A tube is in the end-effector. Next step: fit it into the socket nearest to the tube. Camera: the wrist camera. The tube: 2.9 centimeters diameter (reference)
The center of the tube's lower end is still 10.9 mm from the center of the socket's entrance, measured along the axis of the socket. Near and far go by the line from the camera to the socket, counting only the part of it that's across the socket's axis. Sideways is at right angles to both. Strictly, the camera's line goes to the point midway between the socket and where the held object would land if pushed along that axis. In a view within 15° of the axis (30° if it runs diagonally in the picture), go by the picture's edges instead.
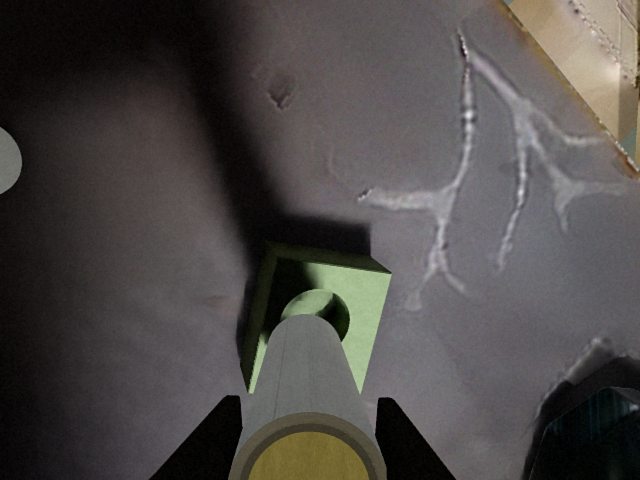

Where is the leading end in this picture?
[304, 351]
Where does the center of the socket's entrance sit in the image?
[315, 323]
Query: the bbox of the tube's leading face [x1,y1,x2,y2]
[267, 314, 341, 388]
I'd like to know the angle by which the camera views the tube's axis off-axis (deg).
13
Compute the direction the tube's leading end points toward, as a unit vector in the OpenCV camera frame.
[-0.04, -0.02, 1.00]
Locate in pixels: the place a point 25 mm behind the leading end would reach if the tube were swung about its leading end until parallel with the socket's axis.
[322, 383]
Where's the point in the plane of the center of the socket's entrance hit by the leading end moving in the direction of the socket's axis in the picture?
[297, 339]
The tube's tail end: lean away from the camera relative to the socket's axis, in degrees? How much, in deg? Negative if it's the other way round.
-19
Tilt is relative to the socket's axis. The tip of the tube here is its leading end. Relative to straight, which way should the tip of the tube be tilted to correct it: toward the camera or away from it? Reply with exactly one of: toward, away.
toward
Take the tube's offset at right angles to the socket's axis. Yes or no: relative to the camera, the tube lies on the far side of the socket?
Yes
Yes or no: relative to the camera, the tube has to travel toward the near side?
Yes
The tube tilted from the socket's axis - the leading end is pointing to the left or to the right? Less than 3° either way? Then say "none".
right
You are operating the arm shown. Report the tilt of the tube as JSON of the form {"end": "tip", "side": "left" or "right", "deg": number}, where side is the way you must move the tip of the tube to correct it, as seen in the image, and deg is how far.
{"end": "tip", "side": "left", "deg": 5}
